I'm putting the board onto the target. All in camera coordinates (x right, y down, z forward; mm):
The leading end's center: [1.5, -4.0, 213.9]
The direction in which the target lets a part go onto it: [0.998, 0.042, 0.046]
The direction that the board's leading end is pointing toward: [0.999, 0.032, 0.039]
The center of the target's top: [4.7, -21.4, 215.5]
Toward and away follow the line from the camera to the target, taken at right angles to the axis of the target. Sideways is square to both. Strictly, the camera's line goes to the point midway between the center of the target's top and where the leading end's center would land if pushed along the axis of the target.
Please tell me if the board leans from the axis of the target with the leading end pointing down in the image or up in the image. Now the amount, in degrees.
0.6° up

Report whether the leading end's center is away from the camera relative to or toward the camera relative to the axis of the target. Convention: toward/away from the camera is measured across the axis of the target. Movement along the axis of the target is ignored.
toward

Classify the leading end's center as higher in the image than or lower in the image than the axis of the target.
lower
